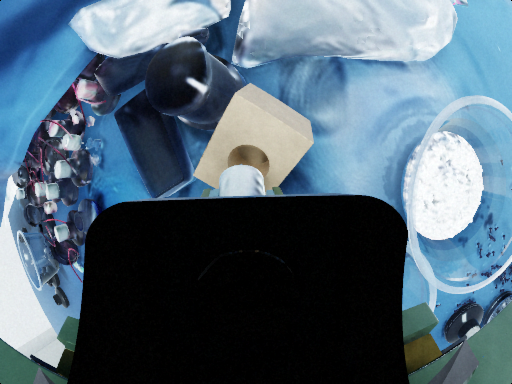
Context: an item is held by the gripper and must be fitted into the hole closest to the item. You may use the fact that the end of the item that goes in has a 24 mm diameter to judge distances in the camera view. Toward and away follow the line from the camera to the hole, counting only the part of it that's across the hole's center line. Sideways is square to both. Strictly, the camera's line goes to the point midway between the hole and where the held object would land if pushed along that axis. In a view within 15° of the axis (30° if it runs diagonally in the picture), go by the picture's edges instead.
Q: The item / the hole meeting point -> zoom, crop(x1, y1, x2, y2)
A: crop(200, 120, 300, 220)
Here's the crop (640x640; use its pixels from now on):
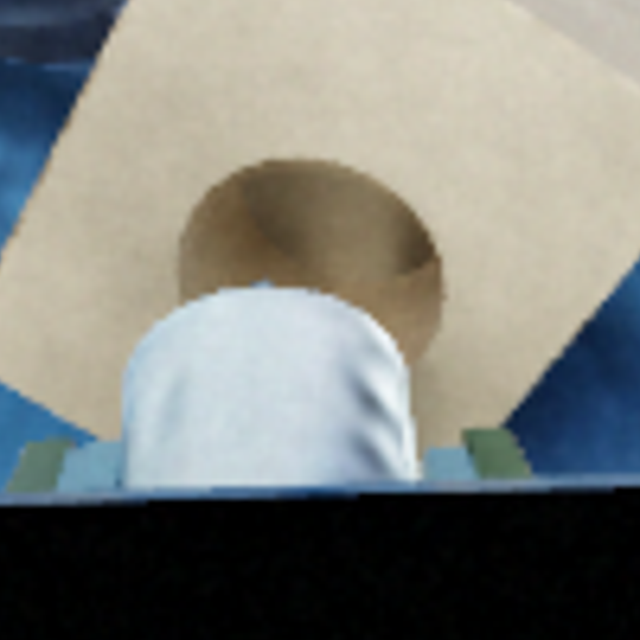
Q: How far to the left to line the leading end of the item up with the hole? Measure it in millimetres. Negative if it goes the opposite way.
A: -4
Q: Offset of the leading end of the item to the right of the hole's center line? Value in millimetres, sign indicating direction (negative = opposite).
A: -4
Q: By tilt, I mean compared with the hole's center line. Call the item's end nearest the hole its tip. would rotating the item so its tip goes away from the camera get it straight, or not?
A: yes
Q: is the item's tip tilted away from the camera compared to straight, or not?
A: no
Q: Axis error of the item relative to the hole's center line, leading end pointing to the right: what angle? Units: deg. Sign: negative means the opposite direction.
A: -17
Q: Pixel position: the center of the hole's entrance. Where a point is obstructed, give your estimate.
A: (308,283)
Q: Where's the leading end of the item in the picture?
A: (261,286)
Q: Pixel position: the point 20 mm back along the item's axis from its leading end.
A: (267,447)
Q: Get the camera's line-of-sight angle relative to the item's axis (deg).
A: 41°
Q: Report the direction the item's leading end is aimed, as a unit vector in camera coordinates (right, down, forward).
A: [-0.07, -0.74, 0.67]
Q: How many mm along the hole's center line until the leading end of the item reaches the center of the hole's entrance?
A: 2 mm
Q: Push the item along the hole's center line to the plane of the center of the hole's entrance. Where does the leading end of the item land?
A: (265,278)
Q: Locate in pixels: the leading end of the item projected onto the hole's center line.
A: (305,291)
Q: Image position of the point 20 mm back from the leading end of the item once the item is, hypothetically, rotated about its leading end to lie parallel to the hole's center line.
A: (205,406)
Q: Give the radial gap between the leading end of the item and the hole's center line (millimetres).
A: 4 mm
